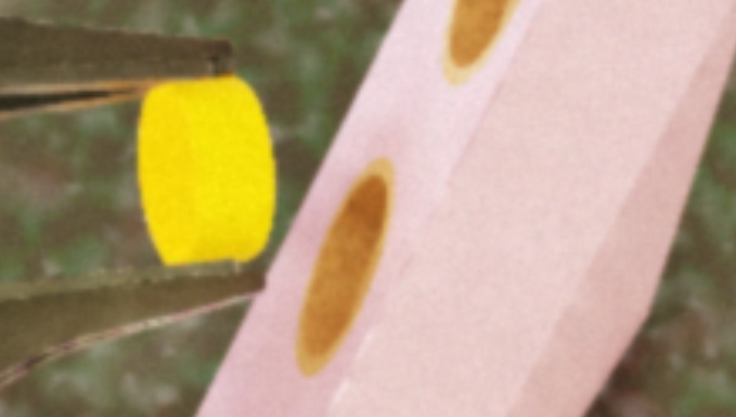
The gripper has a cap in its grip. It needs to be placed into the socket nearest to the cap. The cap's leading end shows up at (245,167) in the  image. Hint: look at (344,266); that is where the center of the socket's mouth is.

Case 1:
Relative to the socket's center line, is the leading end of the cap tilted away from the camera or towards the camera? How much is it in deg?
away, 8°
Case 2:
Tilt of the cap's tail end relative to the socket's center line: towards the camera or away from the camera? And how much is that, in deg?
towards, 8°
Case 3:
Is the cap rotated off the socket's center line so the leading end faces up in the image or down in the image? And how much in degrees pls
up, 24°
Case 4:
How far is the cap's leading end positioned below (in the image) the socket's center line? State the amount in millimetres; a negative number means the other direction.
-8.9
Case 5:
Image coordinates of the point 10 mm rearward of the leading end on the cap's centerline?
(184,173)
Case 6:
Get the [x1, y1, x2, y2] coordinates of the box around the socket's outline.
[303, 173, 386, 359]
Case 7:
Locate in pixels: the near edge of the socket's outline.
(369,276)
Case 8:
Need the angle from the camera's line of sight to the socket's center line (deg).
75°
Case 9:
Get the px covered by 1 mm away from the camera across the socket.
1.7
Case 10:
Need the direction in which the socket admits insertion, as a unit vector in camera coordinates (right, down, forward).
[0.91, 0.34, 0.24]
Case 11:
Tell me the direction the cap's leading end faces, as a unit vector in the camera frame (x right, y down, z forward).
[0.93, -0.09, 0.34]
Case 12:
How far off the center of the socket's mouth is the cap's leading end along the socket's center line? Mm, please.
20.1 mm
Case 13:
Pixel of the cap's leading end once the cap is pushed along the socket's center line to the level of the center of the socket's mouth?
(362,211)
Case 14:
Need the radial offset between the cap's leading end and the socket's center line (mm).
9.0 mm
